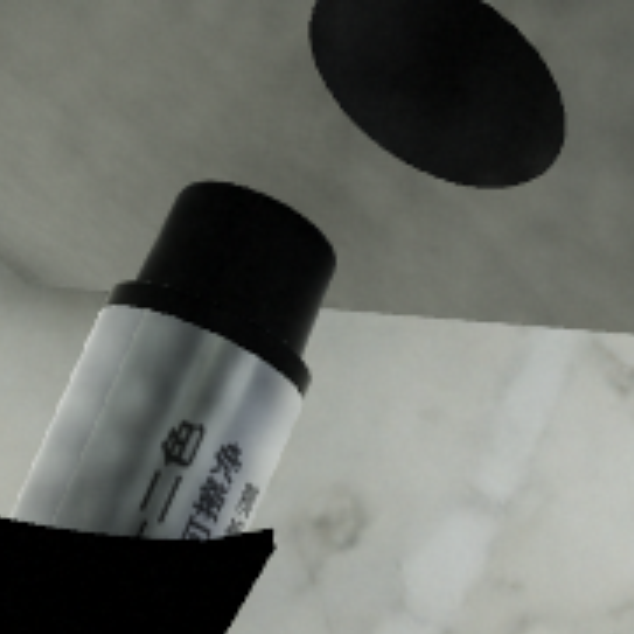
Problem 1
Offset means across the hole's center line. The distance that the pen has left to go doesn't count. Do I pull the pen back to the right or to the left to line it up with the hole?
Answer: right
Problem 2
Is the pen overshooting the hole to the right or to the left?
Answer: left
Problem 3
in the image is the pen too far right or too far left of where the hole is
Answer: too far left
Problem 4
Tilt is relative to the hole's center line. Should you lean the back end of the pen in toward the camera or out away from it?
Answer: toward
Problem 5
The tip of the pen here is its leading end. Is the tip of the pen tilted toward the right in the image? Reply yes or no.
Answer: no
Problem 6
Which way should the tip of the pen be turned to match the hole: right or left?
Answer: Right
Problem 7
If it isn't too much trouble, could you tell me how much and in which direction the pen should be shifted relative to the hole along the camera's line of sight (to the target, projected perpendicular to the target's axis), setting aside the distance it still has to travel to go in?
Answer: 8.1 mm toward the camera
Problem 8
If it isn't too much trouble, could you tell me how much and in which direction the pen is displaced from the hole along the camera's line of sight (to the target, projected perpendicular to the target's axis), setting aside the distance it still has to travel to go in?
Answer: 8.1 mm away from the camera
